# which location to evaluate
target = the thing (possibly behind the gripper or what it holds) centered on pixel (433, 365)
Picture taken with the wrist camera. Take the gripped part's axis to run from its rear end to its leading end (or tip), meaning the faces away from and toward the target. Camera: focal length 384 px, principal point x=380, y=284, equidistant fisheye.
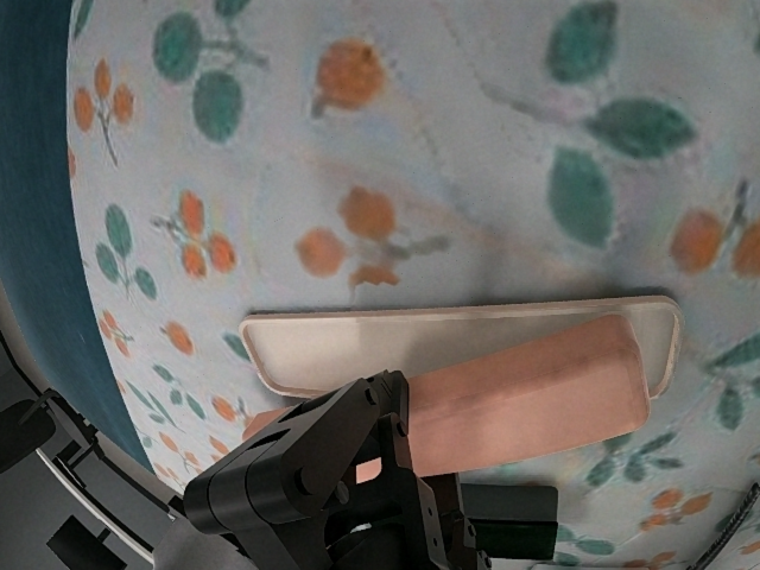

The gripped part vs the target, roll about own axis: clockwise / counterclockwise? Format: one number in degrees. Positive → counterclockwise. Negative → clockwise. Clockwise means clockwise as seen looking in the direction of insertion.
+17

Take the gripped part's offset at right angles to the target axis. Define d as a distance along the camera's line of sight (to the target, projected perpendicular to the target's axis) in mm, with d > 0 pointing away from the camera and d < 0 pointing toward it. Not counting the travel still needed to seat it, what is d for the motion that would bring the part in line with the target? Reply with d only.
-28

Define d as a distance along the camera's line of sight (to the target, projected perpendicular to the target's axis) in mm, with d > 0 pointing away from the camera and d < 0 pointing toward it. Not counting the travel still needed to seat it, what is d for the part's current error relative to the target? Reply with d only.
28

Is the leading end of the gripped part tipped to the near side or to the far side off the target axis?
Far side

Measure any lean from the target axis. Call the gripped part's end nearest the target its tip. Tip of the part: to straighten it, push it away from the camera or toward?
Toward
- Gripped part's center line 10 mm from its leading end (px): x=408, y=434
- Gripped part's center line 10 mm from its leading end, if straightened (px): x=407, y=435
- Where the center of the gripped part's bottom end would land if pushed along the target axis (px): x=418, y=407
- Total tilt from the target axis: 4°
